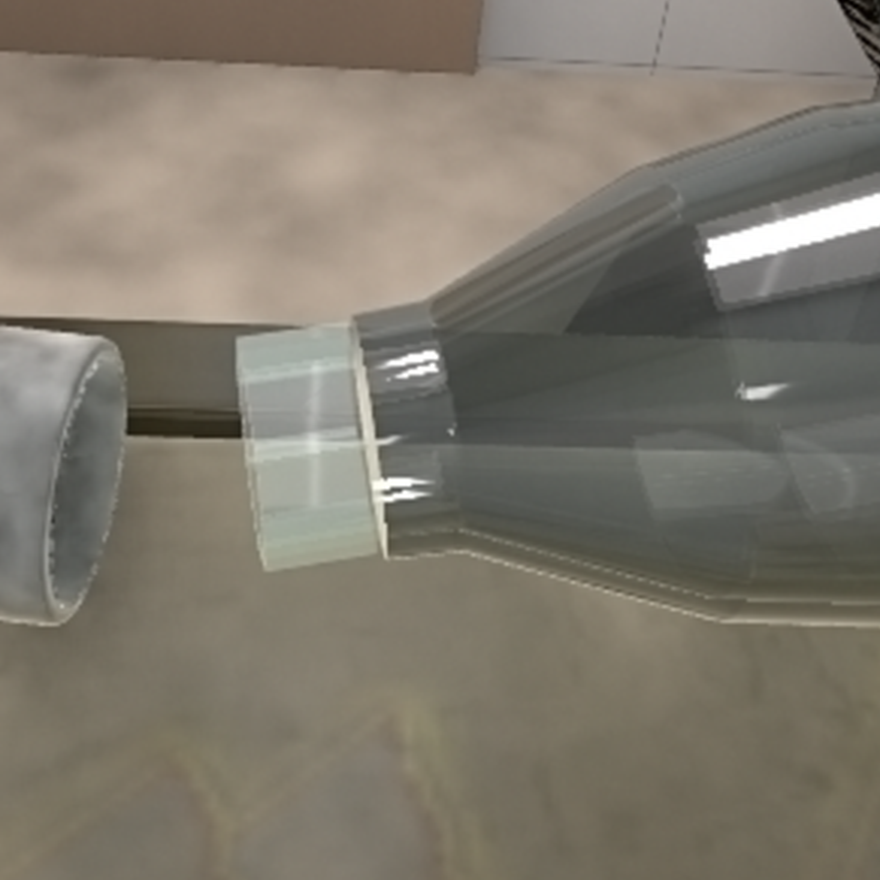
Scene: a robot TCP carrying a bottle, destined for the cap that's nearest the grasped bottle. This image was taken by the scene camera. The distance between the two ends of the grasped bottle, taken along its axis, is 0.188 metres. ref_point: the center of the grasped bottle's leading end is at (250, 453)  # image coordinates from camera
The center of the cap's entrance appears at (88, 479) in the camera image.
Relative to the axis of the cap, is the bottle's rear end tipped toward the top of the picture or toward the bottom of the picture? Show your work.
Leading end at (250, 453)
50 mm back along its center line: (717, 381)
If it were straight, that would be at (736, 509)
The difference has a component of 127.5 px toward the top of the picture
At about 9.68 px/mm, that's 127.5 / 9.68 = 13.2 mm
Its rear end leans asin(13.2 / 50) = 15° that way, so its leading end points toward the bottom of the picture
Final answer: Up

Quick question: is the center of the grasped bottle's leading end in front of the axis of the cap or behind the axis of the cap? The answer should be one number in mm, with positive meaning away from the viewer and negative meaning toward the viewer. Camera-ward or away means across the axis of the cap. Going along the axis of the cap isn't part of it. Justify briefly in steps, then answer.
Leading end at (250, 453), cap at (88, 479)
Gap along the axis ≈ 16.4 mm
Pushed straight in, it lands at (92, 435)
Its miss has a component of 4.0 px toward the viewer
Scale that way ≈ 2.4 px/mm
Offset = 4.0 / 2.4 = 1.7 mm
Final answer: -1.7

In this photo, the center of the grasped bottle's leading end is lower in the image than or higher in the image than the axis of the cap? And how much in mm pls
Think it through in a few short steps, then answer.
Leading end at (250, 453), cap at (88, 479)
Gap along the axis ≈ 16.4 mm
Pushed straight in, it lands at (92, 435)
Its miss has a component of 43.7 px toward the top of the picture
Scale that way ≈ 10.04 px/mm
Offset = 43.7 / 10.04 = 4.4 mm
Final answer: Higher, 4.4 mm

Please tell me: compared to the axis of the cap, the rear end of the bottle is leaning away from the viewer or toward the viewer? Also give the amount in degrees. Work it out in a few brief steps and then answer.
If it were straight, the bottle would be seen about 83° from end-on
It's seen about 88° from end-on
Its rear end leans 88 - 83 = 5° away from the viewer, so its leading end points toward the viewer
Final answer: Away, 5 degrees
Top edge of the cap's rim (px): (109, 356)
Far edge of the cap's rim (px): (116, 480)
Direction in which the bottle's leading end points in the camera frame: [-0.98, 0.13, -0.14]
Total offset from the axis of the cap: 4.7 mm
